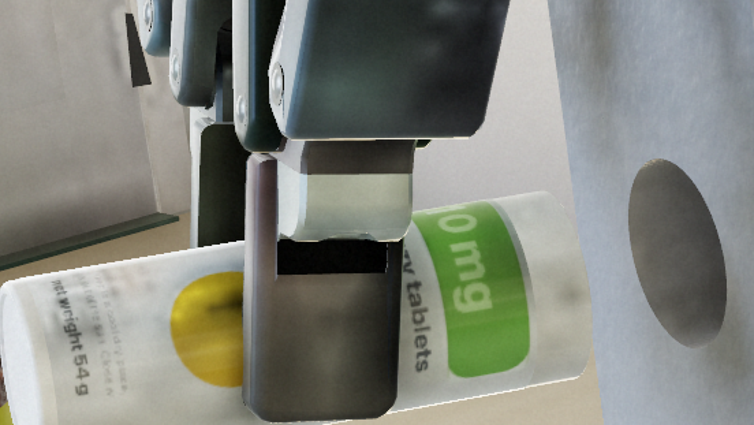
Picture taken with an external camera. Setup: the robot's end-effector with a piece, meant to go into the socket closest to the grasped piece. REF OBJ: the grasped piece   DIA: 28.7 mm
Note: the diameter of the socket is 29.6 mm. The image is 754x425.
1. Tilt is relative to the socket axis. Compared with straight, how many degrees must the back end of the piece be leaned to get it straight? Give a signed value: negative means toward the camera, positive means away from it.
-6°
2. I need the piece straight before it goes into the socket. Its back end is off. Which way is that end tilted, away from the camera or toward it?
Away from the camera.
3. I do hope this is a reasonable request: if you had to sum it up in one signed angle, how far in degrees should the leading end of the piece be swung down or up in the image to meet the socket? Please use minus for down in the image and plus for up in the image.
+4°
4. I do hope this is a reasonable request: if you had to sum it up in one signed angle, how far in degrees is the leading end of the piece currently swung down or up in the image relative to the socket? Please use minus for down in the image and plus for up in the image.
-4°
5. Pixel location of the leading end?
[557, 284]
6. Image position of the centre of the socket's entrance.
[676, 253]
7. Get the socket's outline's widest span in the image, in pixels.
195 px
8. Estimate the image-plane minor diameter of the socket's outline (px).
89 px
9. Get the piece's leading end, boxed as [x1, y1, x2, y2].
[524, 190, 592, 378]
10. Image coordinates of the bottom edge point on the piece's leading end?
[575, 378]
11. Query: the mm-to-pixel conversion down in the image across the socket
6.6
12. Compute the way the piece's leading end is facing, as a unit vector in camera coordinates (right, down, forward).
[0.95, -0.15, 0.28]
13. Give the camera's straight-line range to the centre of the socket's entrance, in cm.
47.2 cm
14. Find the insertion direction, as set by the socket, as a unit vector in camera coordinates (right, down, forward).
[0.90, -0.20, 0.38]
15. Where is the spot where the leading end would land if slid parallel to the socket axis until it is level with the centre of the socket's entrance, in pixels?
[674, 255]
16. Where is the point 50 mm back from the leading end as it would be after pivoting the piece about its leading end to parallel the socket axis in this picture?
[250, 361]
